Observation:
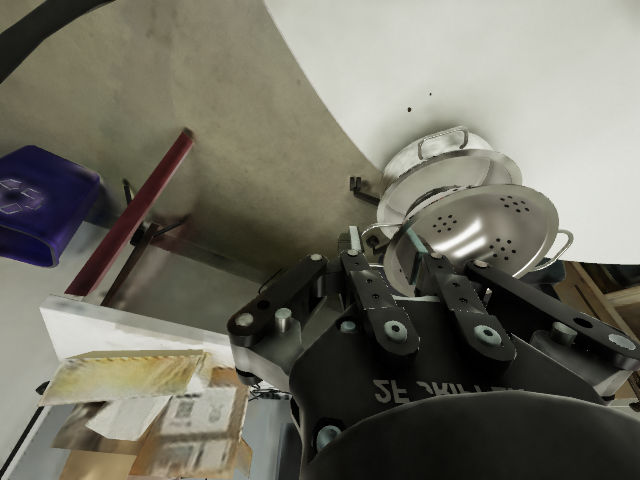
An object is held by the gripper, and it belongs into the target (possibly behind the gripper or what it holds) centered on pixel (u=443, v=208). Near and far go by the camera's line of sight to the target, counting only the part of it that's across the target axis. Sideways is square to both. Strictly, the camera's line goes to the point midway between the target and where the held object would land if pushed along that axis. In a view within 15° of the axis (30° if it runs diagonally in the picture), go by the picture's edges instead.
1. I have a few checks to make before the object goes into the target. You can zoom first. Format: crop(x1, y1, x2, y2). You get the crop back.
crop(290, 70, 560, 340)
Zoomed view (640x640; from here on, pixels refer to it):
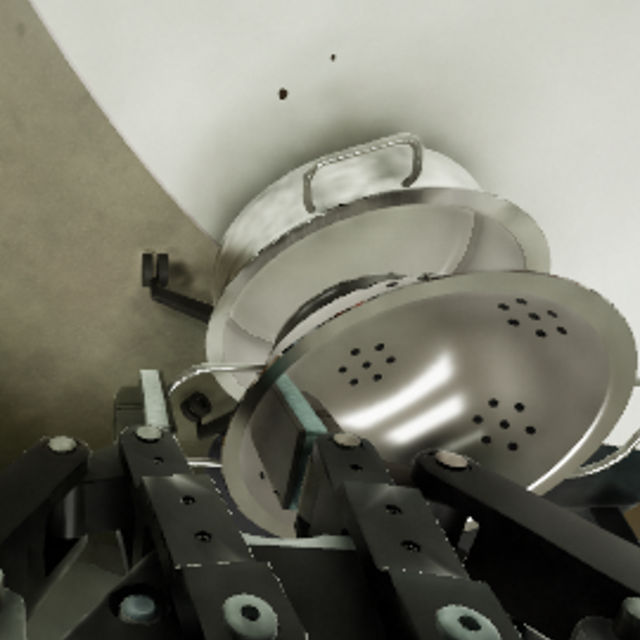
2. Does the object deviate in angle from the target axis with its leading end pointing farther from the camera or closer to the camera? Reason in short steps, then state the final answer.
Leading end at (358, 351)
30 mm back along its center line: (397, 414)
If it were straight, that would be at (387, 427)
The difference has a component of 8.4 px closer to the camera
At about 1.95 px/mm, that's 8.4 / 1.95 = 4.3 mm
Its back end leans asin(4.3 / 30) = 8° that way, so its leading end points farther from the camera
Answer: farther
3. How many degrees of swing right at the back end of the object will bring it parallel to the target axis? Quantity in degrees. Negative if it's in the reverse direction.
-7
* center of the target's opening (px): (364, 329)
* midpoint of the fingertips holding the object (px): (205, 402)
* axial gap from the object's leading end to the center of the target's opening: 7.6 mm
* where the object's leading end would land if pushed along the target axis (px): (351, 334)
